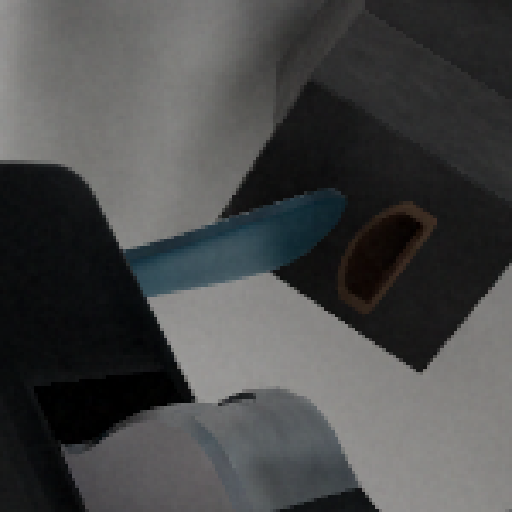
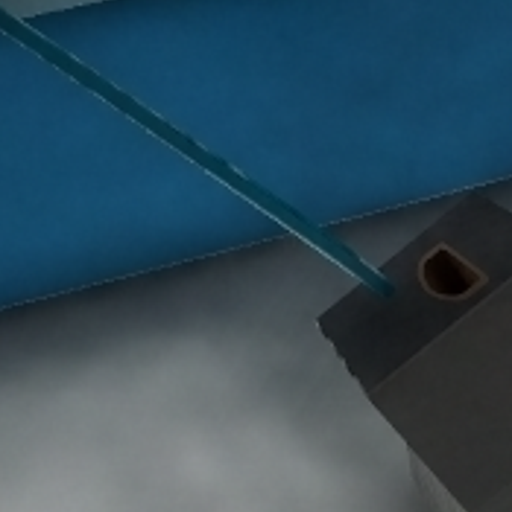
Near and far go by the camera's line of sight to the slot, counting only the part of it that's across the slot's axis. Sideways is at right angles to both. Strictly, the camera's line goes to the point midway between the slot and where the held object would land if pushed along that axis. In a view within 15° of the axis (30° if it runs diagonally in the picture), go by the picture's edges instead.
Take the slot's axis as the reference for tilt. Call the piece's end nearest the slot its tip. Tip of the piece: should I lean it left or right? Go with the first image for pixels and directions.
Left.
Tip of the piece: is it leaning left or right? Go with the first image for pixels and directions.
Right.
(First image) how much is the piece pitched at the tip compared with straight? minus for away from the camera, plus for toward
-11°
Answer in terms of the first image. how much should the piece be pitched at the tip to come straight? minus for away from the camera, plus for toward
+11°
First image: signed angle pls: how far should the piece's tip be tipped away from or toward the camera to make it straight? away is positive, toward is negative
-11°
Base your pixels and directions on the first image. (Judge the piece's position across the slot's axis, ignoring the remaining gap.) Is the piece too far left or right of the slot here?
left
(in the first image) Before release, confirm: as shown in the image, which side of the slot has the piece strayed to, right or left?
Left
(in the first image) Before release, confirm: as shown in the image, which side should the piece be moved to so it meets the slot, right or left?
Right
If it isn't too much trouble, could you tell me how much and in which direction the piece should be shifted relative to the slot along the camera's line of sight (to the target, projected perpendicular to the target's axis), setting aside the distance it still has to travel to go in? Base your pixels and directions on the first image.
2.9 mm away from the camera
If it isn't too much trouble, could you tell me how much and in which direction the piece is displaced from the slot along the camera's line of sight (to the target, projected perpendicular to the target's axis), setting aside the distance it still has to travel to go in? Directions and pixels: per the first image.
2.9 mm toward the camera
